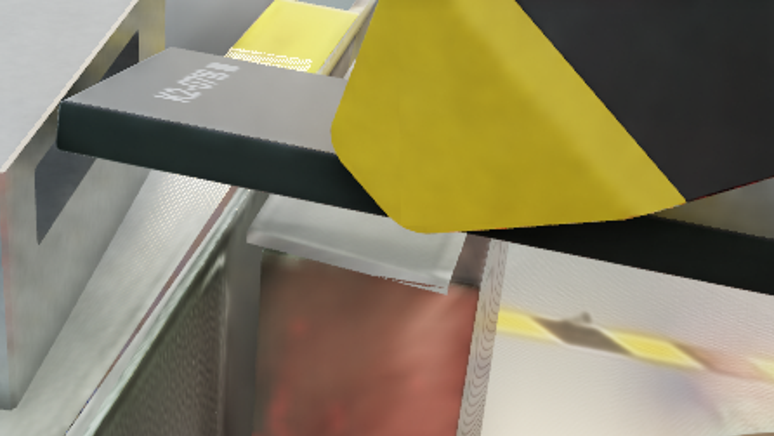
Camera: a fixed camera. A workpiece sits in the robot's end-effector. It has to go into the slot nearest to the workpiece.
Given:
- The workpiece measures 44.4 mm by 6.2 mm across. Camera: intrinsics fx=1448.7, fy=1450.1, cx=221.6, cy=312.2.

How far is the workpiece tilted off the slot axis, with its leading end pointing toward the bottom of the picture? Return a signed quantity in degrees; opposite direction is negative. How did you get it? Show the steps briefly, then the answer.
Leading end at (116, 92)
50 mm back along its center line: (491, 165)
If it were straight, that would be at (496, 135)
The difference has a component of 30.0 px toward the bottom of the picture
At about 7.99 px/mm, that's 30.0 / 7.99 = 3.8 mm
Its back end leans asin(3.8 / 50) = 4° that way, so its leading end points toward the top of the picture
So: -4

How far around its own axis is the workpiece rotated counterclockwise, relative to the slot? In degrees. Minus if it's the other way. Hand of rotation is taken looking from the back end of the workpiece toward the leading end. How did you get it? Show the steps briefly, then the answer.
Across its leading end, its midline runs from (114, 115) to (119, 69)
Matched to the slot, that would run from (115, 114) to (117, 71)
So it's rolled about 12° clockwise
So: -12

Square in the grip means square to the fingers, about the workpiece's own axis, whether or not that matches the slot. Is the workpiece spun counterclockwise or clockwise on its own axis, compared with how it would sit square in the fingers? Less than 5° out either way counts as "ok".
ok

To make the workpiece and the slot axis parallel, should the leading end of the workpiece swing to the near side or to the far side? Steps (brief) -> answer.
If it were straight, the workpiece would be seen about 76° from end-on
It's seen about 73° from end-on
Its back end leans 76 - 73 = 3° to the near side, so its leading end points to the far side
So: Near side
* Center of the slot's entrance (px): (92, 127)
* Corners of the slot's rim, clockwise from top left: (138, 27), (138, 95), (37, 247), (34, 169)
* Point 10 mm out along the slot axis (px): (165, 136)
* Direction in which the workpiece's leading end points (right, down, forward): [-0.96, -0.21, 0.20]
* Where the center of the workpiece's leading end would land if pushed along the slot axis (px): (94, 90)
